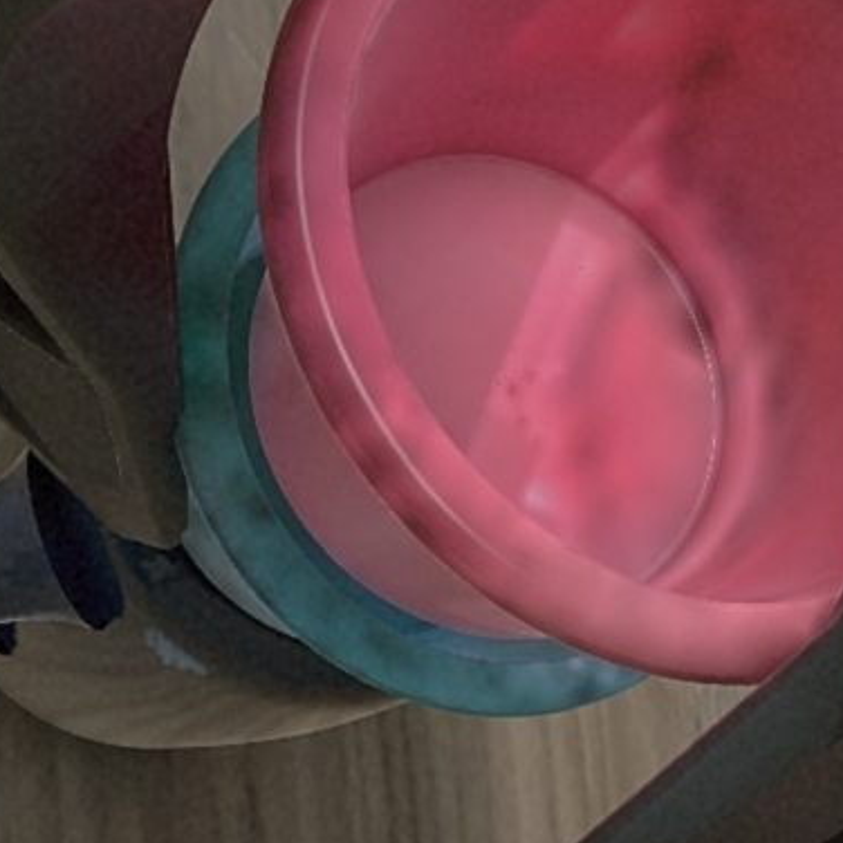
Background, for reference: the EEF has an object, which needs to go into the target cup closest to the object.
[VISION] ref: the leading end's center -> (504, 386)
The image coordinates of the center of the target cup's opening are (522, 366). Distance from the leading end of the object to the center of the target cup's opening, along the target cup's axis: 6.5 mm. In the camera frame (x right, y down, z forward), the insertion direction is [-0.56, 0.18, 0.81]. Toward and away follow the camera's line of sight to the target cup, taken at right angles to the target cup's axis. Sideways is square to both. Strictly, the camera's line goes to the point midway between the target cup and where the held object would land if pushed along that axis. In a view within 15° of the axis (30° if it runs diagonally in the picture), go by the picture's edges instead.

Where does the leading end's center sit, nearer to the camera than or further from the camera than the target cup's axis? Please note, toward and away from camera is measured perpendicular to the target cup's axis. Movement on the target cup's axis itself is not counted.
nearer

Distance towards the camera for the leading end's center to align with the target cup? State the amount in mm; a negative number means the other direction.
-7

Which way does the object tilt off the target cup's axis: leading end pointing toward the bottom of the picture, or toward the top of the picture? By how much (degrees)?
down, 6°

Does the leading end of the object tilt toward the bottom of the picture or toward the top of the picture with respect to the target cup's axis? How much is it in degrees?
down, 6°

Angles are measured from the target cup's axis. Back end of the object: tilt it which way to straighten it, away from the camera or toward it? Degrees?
Away from the camera, 2°

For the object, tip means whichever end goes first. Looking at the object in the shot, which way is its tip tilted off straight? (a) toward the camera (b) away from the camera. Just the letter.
b

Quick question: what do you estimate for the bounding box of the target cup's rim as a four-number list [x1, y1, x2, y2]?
[228, 86, 756, 659]

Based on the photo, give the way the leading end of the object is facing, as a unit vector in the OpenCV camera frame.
[-0.48, 0.26, 0.84]

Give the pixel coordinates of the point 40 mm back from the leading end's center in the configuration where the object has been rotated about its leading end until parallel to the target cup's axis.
(727, 288)

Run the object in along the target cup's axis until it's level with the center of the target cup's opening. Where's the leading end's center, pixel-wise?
(476, 398)
